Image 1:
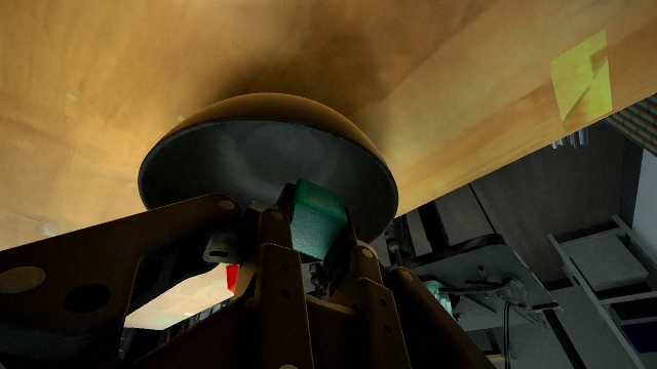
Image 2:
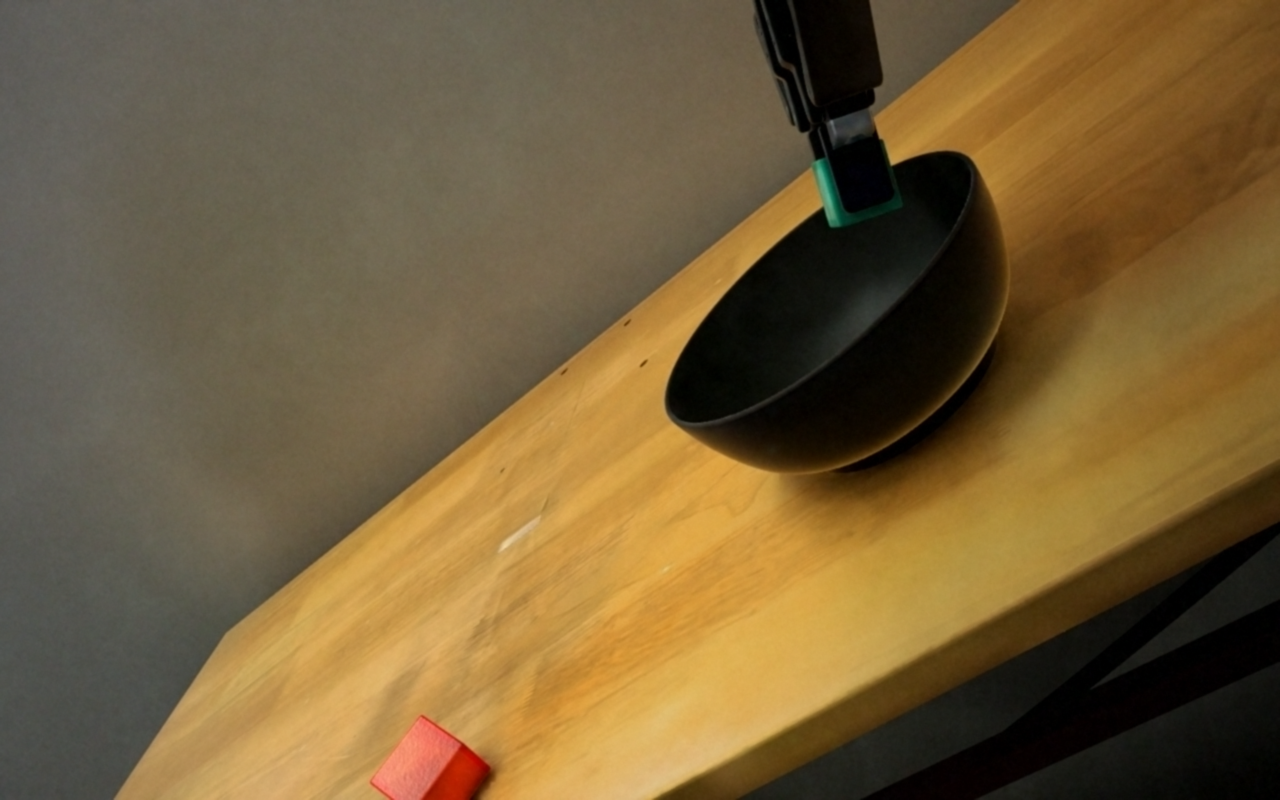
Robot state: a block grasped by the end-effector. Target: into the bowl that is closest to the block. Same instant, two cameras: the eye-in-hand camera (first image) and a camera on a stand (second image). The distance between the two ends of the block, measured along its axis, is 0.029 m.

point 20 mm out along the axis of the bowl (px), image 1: x=275, y=244
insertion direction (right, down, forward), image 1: [-0.04, -0.76, 0.64]
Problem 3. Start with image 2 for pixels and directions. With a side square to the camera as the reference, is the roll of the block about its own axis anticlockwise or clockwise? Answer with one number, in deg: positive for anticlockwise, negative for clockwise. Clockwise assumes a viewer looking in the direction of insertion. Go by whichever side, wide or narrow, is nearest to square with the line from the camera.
10
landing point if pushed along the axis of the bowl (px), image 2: x=877, y=231
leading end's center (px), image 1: x=311, y=204
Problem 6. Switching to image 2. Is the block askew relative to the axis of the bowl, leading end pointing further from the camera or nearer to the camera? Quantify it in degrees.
nearer, 14°
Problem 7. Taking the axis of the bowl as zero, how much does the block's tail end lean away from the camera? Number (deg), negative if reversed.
14
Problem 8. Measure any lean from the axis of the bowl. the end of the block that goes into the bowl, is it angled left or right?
left
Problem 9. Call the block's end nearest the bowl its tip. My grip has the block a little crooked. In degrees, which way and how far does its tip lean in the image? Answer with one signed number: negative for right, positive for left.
23°
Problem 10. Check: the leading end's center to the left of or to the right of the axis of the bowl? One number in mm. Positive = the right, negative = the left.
37.1
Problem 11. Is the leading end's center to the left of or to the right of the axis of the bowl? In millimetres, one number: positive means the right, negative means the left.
37.1
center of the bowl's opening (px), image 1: x=277, y=218
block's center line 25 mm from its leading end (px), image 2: x=848, y=160
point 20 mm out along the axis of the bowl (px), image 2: x=779, y=252
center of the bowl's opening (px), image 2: x=807, y=284
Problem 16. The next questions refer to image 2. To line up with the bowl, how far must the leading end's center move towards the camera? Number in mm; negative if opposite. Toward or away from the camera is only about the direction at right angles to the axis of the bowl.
-6.4
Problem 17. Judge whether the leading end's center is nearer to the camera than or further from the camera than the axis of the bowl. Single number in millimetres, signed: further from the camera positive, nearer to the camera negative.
-6.4
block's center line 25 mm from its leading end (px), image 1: x=310, y=227
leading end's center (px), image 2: x=865, y=217
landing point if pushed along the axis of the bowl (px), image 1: x=311, y=193
